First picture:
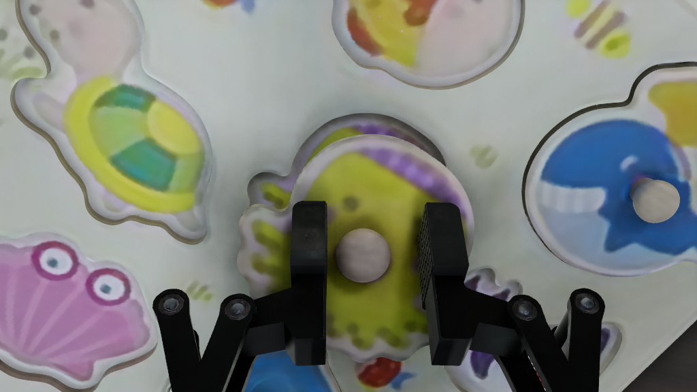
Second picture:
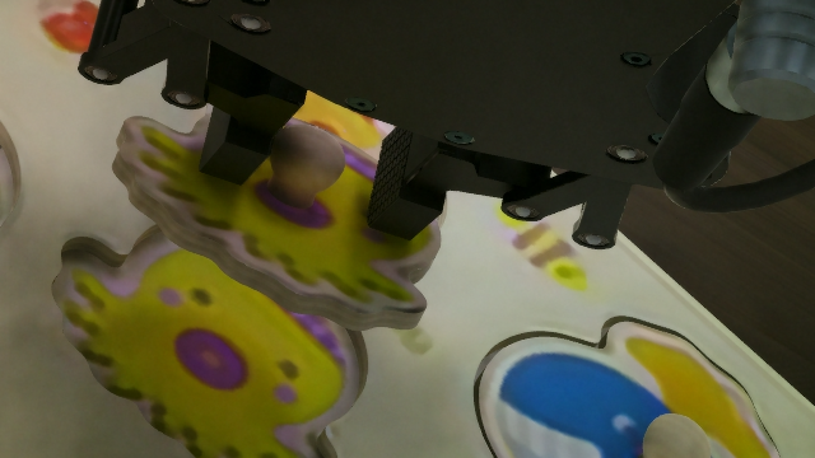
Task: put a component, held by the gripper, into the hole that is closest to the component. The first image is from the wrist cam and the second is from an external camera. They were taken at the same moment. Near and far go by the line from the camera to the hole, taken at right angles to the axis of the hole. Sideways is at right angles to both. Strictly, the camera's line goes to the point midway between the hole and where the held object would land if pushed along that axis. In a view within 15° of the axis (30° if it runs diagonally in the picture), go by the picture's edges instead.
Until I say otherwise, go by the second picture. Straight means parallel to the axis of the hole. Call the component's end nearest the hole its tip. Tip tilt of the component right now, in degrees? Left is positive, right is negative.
-7°
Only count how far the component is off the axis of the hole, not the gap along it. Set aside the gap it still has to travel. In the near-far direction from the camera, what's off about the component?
It's too far from the camera.
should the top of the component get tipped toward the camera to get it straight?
yes
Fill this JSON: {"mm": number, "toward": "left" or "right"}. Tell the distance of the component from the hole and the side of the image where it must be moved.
{"mm": 2.6, "toward": "right"}
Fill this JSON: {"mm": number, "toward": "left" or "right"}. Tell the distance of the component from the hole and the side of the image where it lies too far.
{"mm": 2.6, "toward": "left"}
